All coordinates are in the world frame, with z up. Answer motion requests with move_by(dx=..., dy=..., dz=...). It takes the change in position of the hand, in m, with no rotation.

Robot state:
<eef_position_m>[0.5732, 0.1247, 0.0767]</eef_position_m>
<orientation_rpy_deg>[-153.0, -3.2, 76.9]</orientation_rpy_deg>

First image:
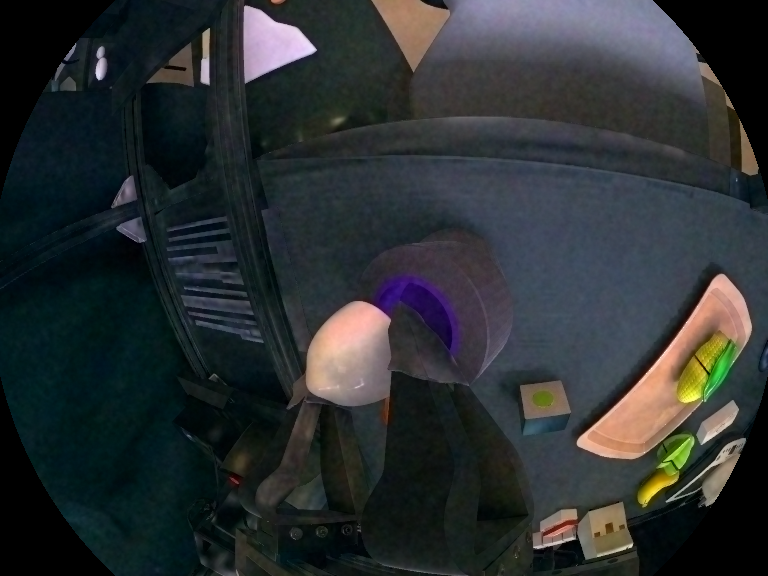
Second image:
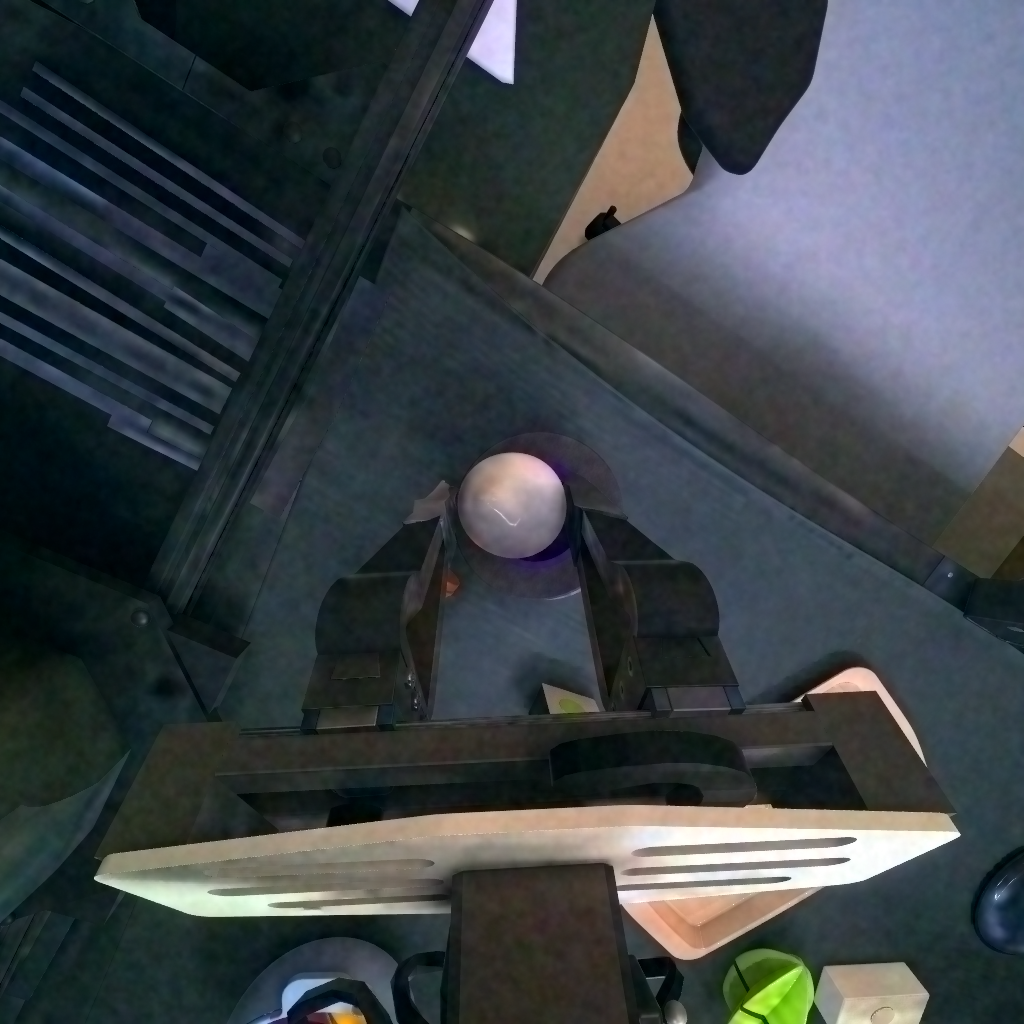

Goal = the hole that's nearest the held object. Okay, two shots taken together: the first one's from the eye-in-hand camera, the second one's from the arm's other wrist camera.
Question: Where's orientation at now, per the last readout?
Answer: [-153.0, -3.2, 76.9]
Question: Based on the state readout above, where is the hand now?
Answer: [0.5732, 0.1247, 0.0767]
